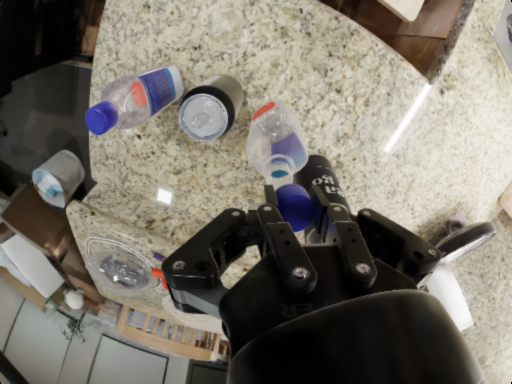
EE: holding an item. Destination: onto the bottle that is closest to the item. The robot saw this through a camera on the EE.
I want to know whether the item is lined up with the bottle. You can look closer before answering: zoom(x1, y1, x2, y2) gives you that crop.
zoom(240, 140, 340, 240)
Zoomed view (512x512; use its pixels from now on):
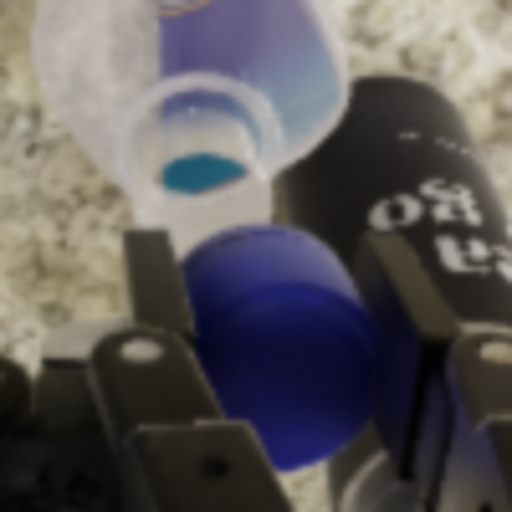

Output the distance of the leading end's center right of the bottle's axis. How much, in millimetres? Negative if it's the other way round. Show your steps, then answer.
Leading end at (255, 315), bottle at (202, 205)
Gap along the axis ≈ 33.4 mm
Pushed straight on, it lands at (241, 193)
Its miss has a component of 39.4 px right
Scale that way ≈ 5.63 px/mm
Offset = 39.4 / 5.63 = 7.0 mm
Final answer: 7.0

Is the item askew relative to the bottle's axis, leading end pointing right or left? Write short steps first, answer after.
Leading end at (255, 315)
20 mm back along its center line: (279, 378)
If it were straight, that would be at (265, 407)
The difference has a component of 16.2 px right
At about 7.19 px/mm, that's 16.2 / 7.19 = 2.3 mm
Its rear end leans asin(2.3 / 20) = 7° that way, so its leading end points left
Final answer: left

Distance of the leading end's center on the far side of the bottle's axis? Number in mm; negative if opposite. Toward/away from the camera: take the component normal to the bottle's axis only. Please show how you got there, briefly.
Leading end at (255, 315), bottle at (202, 205)
Gap along the axis ≈ 33.4 mm
Pushed straight on, it lands at (241, 193)
Its miss has a component of 8.4 px toward the camera
Scale that way ≈ 4.65 px/mm
Offset = 8.4 / 4.65 = 1.8 mm
Final answer: -1.8

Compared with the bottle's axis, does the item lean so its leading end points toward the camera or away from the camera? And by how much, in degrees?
14° away

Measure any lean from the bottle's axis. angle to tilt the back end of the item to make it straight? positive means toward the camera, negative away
-14°
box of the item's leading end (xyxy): [156, 221, 351, 402]
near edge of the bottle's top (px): (196, 144)
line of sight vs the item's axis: 28°
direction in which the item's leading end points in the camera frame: [-0.03, -0.39, 0.92]
